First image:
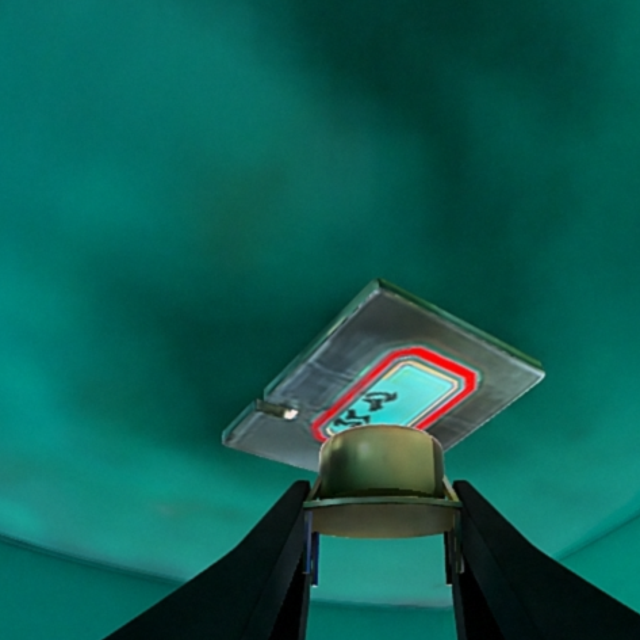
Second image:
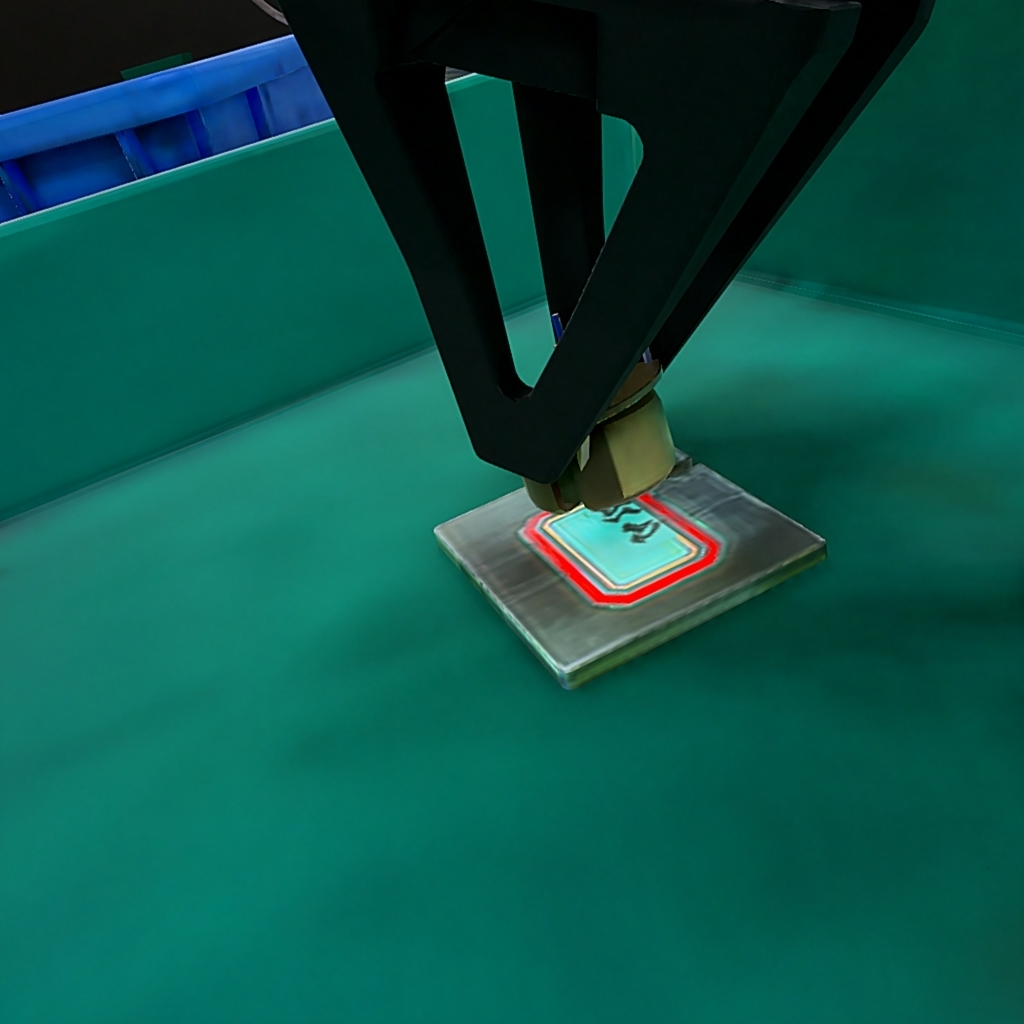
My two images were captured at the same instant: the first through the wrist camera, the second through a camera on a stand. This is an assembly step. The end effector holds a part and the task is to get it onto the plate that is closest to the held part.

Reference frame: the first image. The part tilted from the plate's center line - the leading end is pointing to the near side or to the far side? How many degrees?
7.7 degrees to the near side
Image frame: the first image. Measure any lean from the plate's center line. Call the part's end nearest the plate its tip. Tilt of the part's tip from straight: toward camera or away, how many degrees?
Toward, 7.7°
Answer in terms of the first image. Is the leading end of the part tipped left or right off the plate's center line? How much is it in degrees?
7.6 degrees right
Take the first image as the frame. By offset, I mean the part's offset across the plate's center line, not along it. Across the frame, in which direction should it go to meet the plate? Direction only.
right
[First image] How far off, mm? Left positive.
1.0 mm
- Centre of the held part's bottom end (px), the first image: [381, 445]
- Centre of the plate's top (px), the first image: [381, 414]
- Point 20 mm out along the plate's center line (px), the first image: [394, 493]
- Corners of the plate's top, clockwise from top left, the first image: [369, 281], [549, 373], [388, 492], [220, 447]
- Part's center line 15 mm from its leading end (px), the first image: [381, 511]
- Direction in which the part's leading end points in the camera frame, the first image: [0.00, -0.80, 0.60]
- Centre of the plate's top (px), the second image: [613, 529]
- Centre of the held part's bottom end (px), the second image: [605, 488]
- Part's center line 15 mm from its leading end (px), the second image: [581, 409]
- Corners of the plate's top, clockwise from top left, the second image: [429, 526], [647, 428], [841, 534], [562, 678]
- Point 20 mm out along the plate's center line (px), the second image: [590, 431]
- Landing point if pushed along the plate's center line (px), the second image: [614, 526]
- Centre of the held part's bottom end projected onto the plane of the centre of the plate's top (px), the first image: [376, 414]
